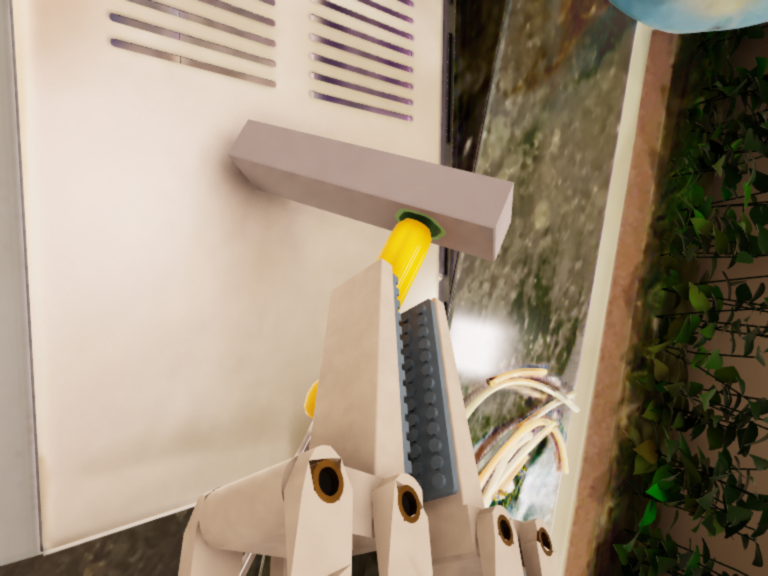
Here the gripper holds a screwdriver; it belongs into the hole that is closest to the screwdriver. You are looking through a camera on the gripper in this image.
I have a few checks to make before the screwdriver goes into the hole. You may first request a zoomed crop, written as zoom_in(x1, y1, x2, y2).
zoom_in(350, 190, 470, 310)
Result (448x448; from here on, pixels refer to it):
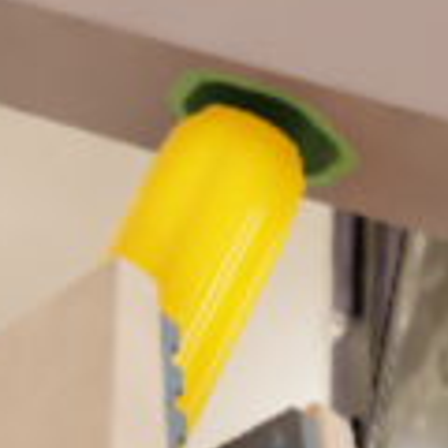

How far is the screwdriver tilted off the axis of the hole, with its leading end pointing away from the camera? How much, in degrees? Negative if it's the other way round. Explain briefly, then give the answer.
Leading end at (253, 130)
10 mm back along its center line: (201, 231)
If it were straight, that would be at (206, 231)
The difference has a component of 2.4 px away from the camera
At about 4.07 px/mm, that's 2.4 / 4.07 = 0.6 mm
Its back end leans asin(0.6 / 10) = 3° that way, so its leading end points towards the camera
Final answer: -3
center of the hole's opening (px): (260, 130)
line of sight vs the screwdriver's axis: 70°
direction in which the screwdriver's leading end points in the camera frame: [0.45, -0.87, 0.19]

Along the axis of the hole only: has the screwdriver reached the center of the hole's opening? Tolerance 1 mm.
yes
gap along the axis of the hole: 0.4 mm
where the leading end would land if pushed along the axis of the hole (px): (255, 126)
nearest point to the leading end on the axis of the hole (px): (259, 133)
